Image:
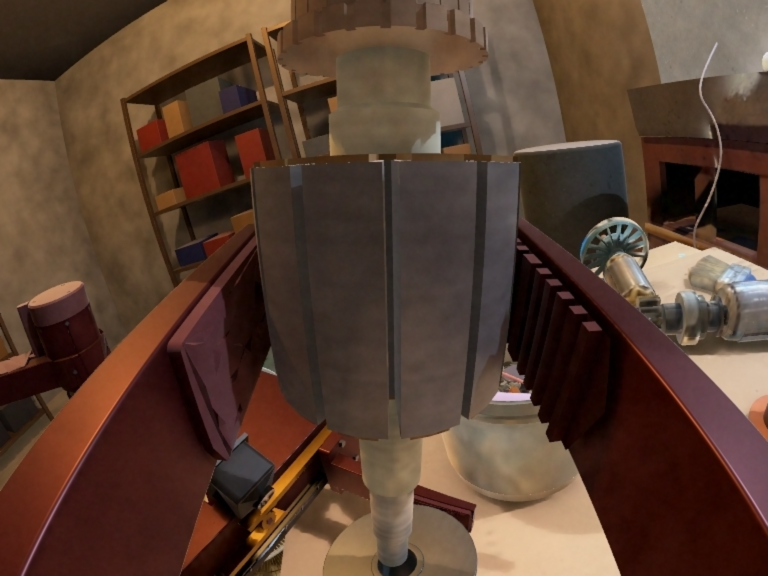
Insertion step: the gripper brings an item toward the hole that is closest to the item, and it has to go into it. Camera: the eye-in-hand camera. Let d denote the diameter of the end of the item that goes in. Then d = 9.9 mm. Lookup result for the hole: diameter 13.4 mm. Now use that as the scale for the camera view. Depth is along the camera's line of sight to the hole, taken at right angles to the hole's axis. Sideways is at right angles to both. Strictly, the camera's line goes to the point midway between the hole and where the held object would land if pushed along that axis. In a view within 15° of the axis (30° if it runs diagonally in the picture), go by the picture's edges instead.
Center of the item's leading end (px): [392, 555]
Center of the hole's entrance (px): [397, 562]
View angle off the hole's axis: 30°
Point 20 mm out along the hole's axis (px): [383, 535]
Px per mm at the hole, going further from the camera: 2.3
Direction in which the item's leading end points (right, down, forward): [0.02, 0.94, 0.35]
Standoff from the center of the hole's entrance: 6 mm
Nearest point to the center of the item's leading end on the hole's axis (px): [393, 555]
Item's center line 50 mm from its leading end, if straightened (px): [349, 464]
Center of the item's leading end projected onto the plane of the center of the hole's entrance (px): [396, 562]
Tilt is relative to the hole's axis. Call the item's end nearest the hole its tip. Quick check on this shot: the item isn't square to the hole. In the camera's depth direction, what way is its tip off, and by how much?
Away from the camera, 4°
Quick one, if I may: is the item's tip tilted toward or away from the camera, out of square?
Away
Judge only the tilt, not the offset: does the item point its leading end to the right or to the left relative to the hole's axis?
Left
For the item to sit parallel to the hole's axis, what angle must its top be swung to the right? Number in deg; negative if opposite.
-11
